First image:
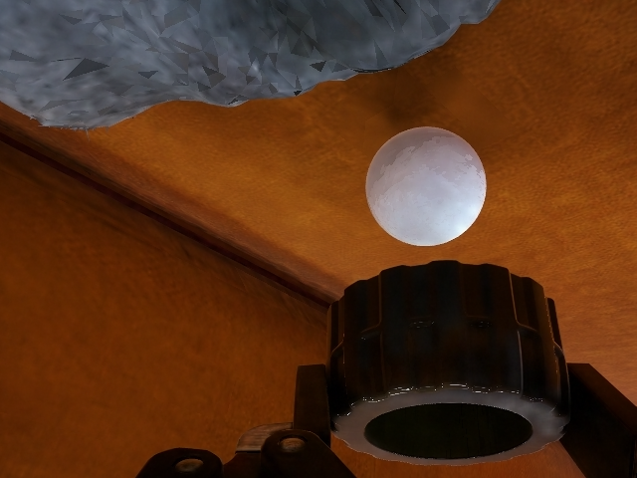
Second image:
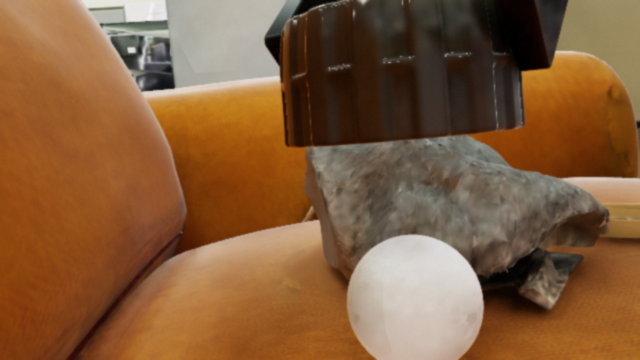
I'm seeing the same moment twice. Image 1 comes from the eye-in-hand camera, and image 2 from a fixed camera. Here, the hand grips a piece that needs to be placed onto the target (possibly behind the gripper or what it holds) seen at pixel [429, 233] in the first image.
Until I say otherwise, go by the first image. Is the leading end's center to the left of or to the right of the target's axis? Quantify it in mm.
Right, 0.4 mm

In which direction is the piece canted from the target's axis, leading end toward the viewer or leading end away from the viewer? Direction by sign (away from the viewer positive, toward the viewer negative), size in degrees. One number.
1

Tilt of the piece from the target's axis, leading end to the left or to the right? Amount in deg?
0°

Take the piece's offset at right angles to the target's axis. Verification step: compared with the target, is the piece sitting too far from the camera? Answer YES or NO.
YES

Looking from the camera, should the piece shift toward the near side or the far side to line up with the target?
Near side
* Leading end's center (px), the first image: [437, 320]
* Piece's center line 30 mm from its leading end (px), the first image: [446, 427]
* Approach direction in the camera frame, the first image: [0.04, -0.81, 0.58]
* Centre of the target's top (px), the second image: [409, 237]
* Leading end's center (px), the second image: [401, 138]
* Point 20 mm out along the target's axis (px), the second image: [404, 165]
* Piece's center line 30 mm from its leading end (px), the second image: [392, 23]
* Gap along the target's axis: 27.7 mm
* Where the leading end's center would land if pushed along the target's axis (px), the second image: [407, 239]
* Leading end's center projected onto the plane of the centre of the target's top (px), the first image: [430, 238]

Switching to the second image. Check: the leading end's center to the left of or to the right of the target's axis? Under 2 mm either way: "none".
none
